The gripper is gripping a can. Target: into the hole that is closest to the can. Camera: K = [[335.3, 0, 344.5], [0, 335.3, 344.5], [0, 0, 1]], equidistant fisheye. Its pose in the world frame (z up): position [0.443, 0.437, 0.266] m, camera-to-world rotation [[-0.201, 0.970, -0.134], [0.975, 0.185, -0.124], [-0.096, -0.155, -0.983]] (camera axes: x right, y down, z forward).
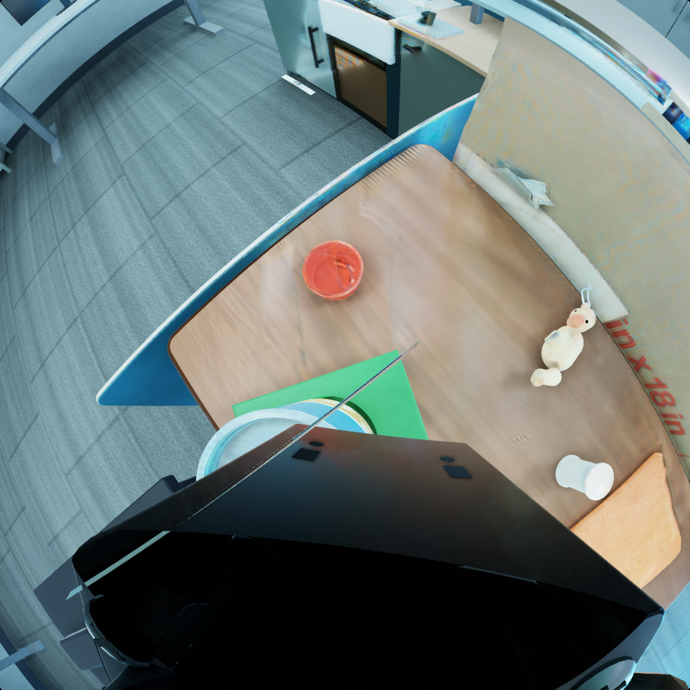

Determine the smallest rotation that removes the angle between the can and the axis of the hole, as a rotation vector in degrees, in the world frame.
[0, -3, 0]
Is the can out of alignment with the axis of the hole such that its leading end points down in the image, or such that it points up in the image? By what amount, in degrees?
up, 3 degrees
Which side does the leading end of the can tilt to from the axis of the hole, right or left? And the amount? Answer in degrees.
0 degrees
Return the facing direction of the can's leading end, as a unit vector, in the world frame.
[-0.05, 0.00, -1.00]
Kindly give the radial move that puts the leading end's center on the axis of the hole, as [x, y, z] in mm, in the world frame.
[-1.0, -0.2, 0.0]
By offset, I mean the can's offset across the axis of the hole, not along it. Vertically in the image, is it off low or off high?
Low
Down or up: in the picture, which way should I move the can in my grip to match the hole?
up
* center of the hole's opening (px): [327, 446]
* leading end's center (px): [320, 455]
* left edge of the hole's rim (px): [278, 444]
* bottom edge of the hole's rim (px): [328, 494]
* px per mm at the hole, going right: 1.6
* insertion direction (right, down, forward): [0.10, 0.16, 0.98]
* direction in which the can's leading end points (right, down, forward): [0.10, 0.10, 0.99]
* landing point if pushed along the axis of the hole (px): [327, 447]
